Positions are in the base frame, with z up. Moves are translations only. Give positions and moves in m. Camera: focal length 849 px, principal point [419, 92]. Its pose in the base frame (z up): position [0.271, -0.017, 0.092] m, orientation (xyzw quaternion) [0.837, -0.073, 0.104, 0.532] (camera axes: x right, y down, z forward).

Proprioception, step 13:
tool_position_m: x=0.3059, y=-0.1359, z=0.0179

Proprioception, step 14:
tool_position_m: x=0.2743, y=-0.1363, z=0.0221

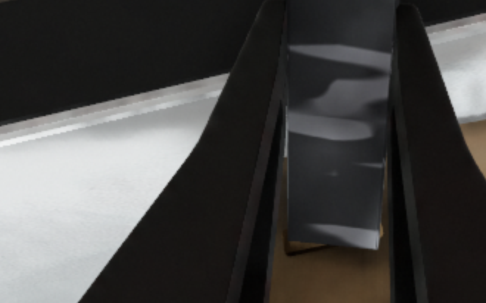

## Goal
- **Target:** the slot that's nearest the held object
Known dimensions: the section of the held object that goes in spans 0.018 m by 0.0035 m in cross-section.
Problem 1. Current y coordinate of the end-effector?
-0.1363
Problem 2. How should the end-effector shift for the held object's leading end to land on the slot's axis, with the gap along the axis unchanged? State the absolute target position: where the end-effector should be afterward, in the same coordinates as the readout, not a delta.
x=0.2747, y=-0.1364, z=0.0196
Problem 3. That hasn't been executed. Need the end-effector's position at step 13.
x=0.3059, y=-0.1359, z=0.0179
